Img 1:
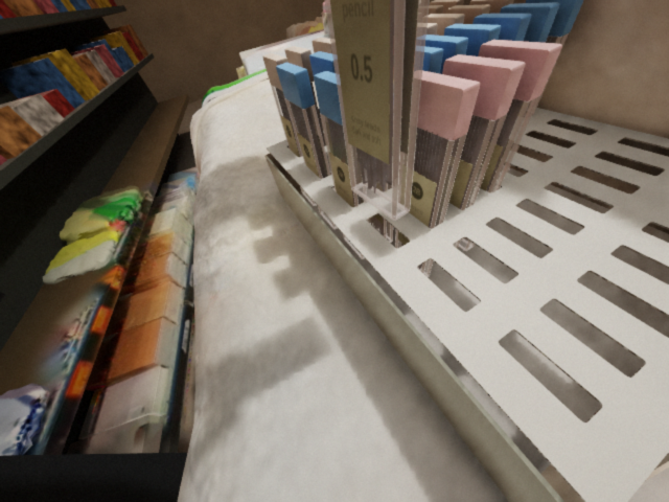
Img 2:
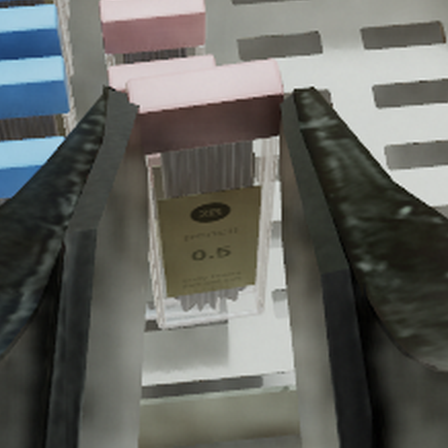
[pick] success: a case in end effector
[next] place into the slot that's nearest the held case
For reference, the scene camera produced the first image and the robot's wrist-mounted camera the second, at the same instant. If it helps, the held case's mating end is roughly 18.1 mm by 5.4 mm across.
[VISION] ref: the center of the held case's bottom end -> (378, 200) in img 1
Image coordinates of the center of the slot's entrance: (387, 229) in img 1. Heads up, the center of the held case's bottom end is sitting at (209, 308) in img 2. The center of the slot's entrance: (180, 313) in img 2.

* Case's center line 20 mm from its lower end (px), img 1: (375, 121)
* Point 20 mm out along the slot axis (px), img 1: (387, 179)
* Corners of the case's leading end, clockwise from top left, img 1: (350, 190), (365, 182), (410, 212), (393, 222)
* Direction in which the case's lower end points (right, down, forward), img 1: [0.17, 0.64, 0.75]
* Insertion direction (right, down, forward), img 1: [0.16, 0.63, 0.76]
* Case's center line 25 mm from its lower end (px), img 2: (208, 249)
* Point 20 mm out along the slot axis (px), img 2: (178, 271)
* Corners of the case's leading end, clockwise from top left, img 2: (154, 301), (259, 285), (265, 315), (158, 331)
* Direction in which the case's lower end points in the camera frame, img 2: [0.01, 0.49, 0.87]
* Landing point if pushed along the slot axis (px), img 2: (208, 346)
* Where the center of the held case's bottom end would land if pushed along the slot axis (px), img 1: (379, 247)
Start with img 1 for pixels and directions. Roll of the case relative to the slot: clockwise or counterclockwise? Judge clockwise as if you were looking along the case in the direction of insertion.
Counterclockwise
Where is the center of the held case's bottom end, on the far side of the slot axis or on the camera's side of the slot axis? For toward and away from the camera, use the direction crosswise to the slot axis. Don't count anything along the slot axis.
Camera's side
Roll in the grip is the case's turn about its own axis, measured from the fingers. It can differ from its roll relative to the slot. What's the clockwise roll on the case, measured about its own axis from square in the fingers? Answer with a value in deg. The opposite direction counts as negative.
-8
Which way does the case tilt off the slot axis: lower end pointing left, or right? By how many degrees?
1° right
